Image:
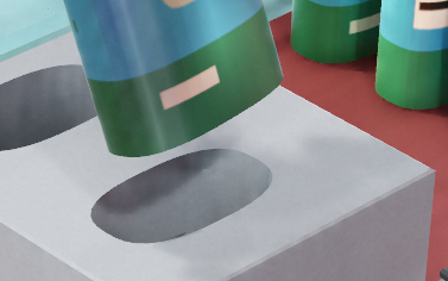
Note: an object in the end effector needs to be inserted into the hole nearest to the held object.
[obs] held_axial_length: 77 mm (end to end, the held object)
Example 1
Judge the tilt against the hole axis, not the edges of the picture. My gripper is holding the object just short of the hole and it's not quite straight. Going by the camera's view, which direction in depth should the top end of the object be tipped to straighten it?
Toward the camera
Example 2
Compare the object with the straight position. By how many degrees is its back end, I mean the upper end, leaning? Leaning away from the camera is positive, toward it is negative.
+10.5°
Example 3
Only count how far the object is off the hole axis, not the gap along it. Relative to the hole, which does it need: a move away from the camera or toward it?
away
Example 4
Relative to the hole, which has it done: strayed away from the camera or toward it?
toward
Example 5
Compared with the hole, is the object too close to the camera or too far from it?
Too close
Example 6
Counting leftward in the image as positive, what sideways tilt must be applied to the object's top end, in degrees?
-17.3°
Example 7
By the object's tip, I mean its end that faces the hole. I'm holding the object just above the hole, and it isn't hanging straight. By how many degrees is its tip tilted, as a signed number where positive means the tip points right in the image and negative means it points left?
17.3°
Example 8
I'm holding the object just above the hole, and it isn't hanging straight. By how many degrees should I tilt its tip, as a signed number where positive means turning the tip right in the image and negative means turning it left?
-17.3°
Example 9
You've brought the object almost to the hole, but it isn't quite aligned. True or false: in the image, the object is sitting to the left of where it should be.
False
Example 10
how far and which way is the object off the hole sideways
2.0 mm right
